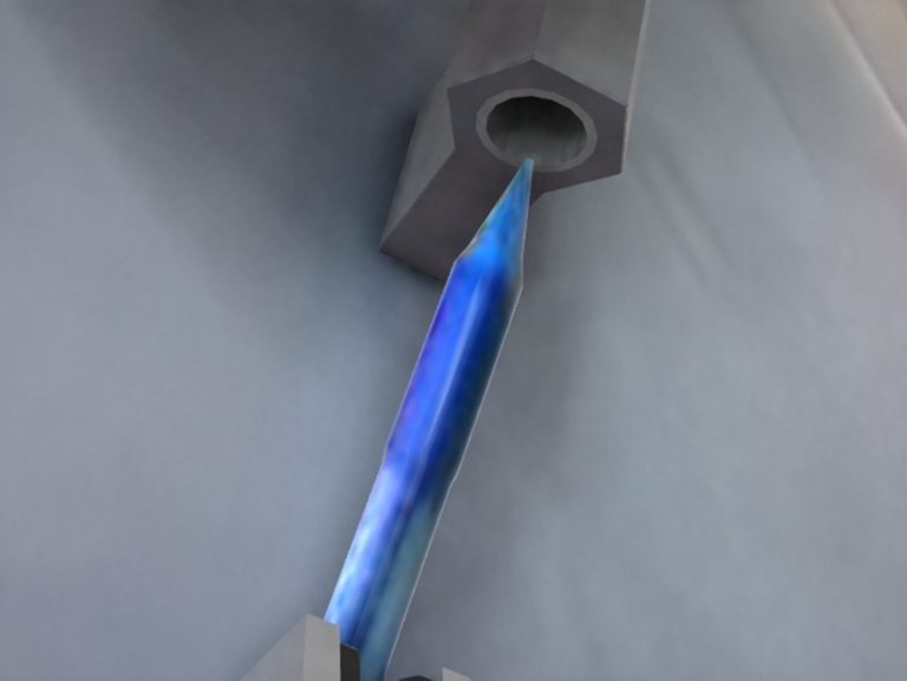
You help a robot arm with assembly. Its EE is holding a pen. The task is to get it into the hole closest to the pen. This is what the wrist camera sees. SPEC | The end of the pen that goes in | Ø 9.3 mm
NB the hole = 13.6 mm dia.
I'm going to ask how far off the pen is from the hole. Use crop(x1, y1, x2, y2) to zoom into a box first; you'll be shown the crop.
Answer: crop(340, 40, 710, 410)
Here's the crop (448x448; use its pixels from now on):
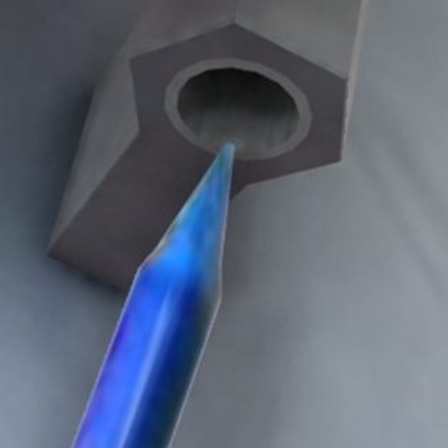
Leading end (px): (229, 145)
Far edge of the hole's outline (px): (228, 150)
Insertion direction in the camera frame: [0.21, -0.85, 0.48]
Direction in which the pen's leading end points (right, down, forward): [0.32, -0.89, 0.34]
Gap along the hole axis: 3 mm
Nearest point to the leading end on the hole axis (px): (233, 130)
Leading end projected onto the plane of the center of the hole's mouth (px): (233, 127)
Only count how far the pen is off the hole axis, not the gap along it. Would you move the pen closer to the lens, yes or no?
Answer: Yes
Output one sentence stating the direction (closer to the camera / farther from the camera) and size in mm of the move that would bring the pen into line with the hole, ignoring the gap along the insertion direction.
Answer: Move it 3 mm closer to the camera.
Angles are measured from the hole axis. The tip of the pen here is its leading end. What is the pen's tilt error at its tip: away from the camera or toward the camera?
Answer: The tip is off by 9° toward the camera.
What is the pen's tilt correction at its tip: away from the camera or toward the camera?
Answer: The tip needs 9° away from the camera.
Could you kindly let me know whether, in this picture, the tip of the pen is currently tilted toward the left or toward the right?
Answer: The tip is tilted toward the right.
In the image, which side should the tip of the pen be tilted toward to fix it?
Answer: Left
